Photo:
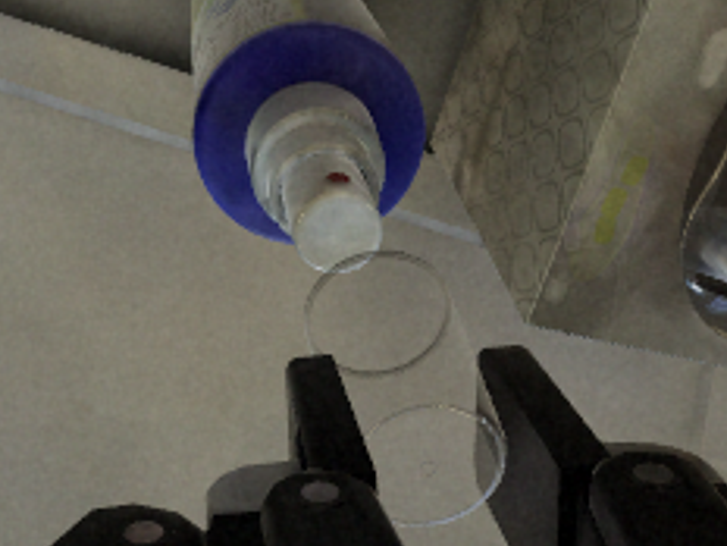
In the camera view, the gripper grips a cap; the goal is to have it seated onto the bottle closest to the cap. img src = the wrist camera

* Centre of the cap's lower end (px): [377, 314]
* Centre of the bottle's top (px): [338, 234]
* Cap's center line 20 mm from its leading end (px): [402, 391]
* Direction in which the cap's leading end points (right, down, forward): [-0.04, -0.48, 0.88]
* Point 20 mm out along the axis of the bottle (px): [352, 281]
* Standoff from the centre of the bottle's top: 30 mm
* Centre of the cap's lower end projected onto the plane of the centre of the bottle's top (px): [353, 240]

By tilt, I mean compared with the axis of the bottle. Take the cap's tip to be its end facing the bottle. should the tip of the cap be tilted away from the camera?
yes

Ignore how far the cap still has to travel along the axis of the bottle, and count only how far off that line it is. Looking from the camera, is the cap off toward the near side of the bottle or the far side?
Far side

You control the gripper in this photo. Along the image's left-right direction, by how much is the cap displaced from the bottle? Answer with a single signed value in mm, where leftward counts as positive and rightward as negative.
-2 mm

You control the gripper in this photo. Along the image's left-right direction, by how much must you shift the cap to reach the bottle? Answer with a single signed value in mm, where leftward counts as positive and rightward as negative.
+2 mm
